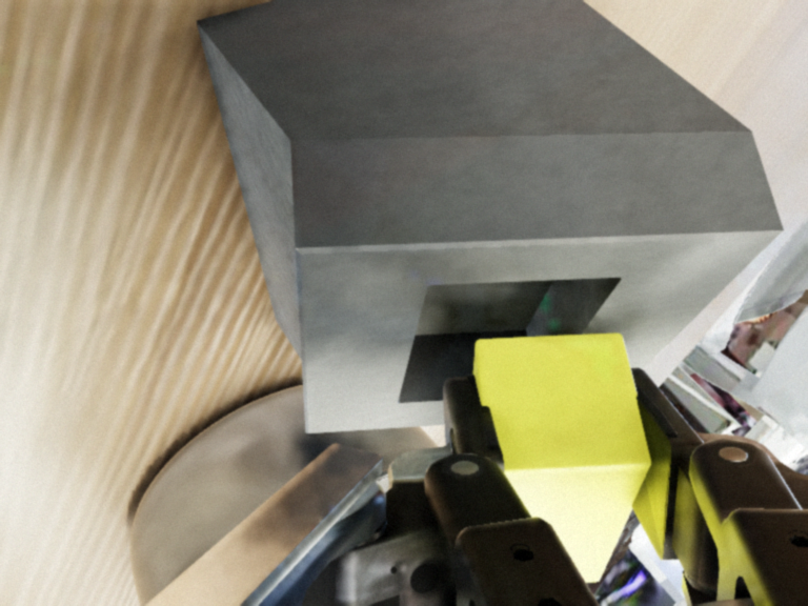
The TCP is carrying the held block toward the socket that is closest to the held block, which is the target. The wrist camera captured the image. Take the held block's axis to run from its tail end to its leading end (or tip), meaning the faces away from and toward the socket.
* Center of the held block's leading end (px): (533, 411)
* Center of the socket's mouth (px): (492, 350)
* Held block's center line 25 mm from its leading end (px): (551, 516)
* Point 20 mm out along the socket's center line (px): (505, 443)
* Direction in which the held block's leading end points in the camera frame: [-0.04, -0.78, 0.62]
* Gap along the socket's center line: 8.8 mm
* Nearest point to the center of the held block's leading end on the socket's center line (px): (497, 390)
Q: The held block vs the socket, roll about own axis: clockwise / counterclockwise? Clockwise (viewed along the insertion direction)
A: Counterclockwise
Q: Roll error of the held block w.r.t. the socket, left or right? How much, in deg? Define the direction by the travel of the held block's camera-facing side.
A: Left, 6°
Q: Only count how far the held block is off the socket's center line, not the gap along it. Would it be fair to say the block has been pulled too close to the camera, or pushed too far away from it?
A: pushed
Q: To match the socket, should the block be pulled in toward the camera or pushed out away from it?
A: Pulled in
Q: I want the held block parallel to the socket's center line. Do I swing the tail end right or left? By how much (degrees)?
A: 0°
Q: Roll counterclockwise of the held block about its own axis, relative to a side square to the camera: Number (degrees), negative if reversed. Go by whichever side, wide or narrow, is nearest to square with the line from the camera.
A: -10
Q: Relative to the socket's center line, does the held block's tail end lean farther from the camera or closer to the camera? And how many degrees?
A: Closer, 14°
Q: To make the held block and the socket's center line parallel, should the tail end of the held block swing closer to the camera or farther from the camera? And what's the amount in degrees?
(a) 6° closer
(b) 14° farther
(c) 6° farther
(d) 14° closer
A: b
